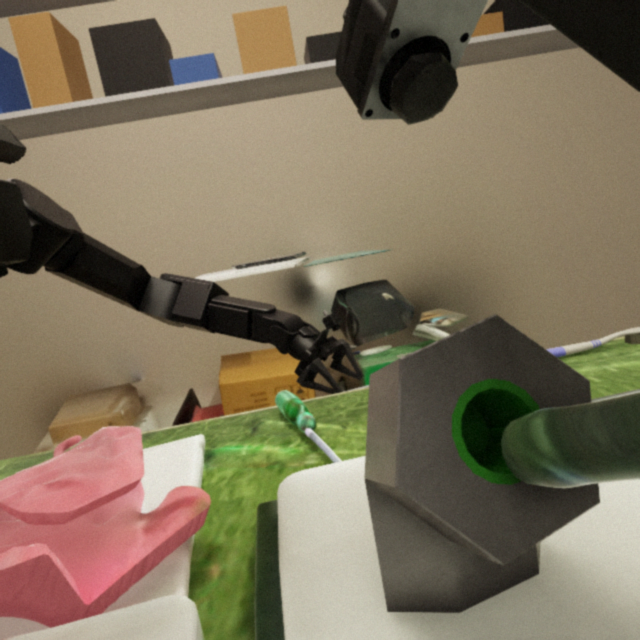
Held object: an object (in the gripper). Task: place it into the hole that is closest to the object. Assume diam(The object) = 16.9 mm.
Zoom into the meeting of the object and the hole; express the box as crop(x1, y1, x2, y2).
crop(370, 300, 640, 570)
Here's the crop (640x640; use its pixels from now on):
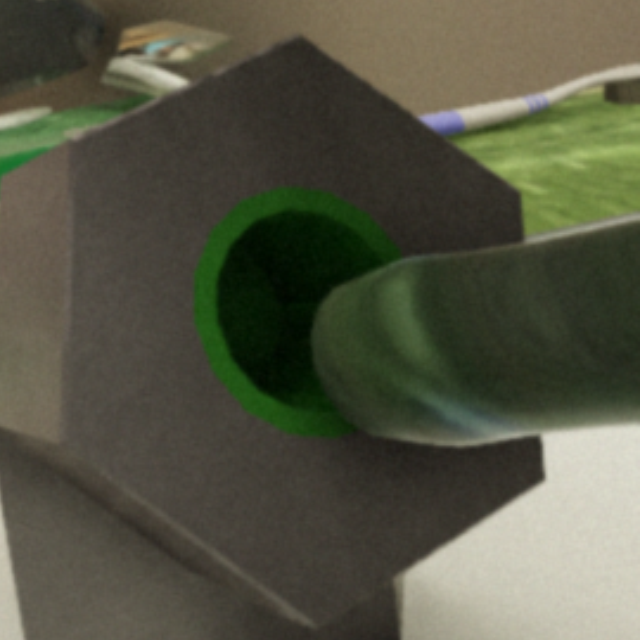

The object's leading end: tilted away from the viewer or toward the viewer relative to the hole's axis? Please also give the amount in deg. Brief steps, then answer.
Leading end at (362, 359)
20 mm back along its center line: (525, 337)
If it were straight, that would be at (503, 364)
The difference has a component of 28.3 px away from the viewer
At about 10.56 px/mm, that's 28.3 / 10.56 = 2.7 mm
Its tail end leans asin(2.7 / 20) = 8° that way, so its leading end points toward the viewer
Answer: 8 deg toward

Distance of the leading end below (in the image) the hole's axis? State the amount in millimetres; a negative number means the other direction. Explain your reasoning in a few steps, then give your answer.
Leading end at (362, 359), hole at (308, 308)
Gap along the axis ≈ 6.7 mm
Pushed straight in, it lands at (325, 358)
Its miss has a component of 50.5 px toward the bottom of the picture
Scale that way ≈ 9.6 px/mm
Offset = 50.5 / 9.6 = 5.3 mm
Answer: 5.3

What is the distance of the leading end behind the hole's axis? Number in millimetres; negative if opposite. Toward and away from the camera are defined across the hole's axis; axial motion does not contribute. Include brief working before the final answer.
Leading end at (362, 359), hole at (308, 308)
Gap along the axis ≈ 6.7 mm
Pushed straight in, it lands at (325, 358)
Its miss has a component of 10.9 px away from the viewer
Scale that way ≈ 8.49 px/mm
Offset = 10.9 / 8.49 = 1.3 mm
Answer: 1.3

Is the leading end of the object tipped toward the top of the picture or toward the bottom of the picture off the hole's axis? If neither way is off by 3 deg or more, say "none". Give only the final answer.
down

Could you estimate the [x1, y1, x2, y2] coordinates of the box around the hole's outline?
[216, 210, 399, 411]

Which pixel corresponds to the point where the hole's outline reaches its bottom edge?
(320, 413)

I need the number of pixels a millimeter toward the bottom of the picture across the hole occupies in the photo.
9.5

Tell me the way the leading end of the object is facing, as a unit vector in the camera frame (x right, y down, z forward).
[-0.29, 0.36, 0.89]

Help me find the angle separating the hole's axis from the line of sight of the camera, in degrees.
31
